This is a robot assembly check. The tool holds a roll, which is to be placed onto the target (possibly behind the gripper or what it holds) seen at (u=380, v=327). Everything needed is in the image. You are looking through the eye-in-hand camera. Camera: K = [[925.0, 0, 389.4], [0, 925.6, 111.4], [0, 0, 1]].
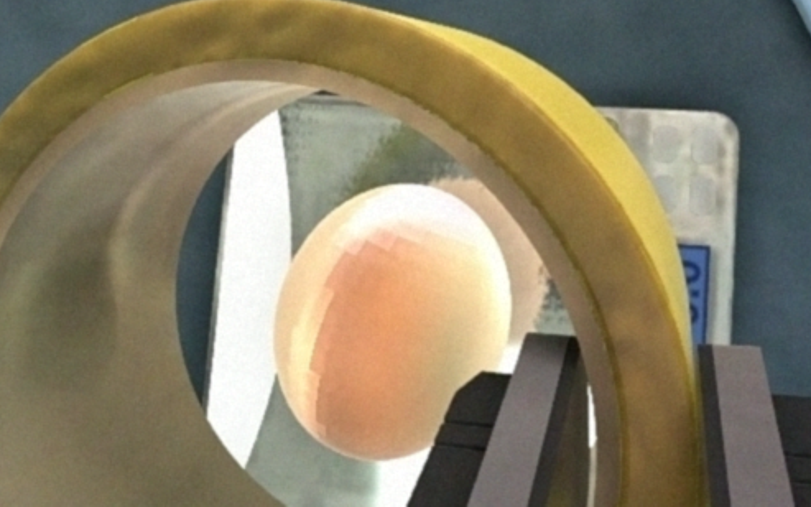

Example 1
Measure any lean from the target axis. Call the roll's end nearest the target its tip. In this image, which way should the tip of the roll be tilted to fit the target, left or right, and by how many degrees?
Left, 11 degrees
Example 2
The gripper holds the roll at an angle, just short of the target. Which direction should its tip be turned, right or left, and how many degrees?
Left, 11 degrees
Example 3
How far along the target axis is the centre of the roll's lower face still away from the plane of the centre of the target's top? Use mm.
Unclear when looking along the axis: roughly 0 to 19 mm. A look from the side would help.
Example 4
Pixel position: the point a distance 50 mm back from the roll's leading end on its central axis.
(259, 412)
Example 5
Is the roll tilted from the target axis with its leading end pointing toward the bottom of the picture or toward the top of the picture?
up
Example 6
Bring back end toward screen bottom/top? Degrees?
Toward screen top, 8°
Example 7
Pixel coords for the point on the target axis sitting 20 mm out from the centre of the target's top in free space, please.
(365, 340)
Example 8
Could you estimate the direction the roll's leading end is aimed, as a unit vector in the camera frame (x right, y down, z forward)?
[0.29, -0.03, 0.96]
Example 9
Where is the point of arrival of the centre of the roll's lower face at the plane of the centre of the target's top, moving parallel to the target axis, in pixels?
(392, 306)
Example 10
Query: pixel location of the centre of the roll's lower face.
(382, 314)
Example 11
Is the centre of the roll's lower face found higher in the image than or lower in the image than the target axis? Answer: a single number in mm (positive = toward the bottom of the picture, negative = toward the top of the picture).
-4.0
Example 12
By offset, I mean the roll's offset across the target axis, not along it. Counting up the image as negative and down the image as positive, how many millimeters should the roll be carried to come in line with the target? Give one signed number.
+4.0 mm
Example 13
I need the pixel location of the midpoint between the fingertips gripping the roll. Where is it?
(639, 445)
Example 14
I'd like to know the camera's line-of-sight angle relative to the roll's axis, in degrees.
22°
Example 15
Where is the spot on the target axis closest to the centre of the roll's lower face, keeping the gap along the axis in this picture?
(368, 338)
